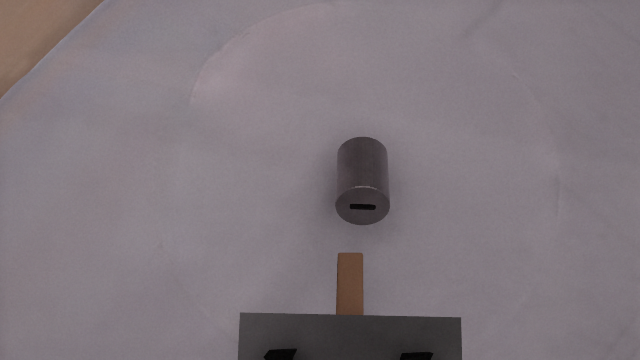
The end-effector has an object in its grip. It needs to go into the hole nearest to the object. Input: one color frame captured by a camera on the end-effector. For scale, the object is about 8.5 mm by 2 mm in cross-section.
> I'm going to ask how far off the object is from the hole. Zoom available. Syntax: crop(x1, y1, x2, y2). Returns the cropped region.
crop(250, 170, 430, 350)
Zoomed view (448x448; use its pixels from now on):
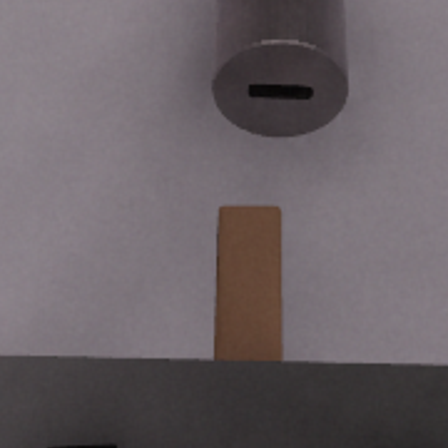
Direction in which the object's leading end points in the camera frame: [0.04, -0.69, 0.72]
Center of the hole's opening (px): (280, 91)
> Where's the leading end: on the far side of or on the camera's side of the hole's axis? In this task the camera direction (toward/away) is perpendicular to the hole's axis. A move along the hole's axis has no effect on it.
Far side
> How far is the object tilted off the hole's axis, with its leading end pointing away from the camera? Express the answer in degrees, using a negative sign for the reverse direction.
-1
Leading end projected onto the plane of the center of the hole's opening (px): (251, 118)
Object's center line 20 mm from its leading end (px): (248, 331)
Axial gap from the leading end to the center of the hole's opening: 1.6 cm
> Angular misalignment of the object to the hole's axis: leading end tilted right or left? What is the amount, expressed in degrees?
0°
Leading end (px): (249, 207)
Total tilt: 1°
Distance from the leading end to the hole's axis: 0.7 cm
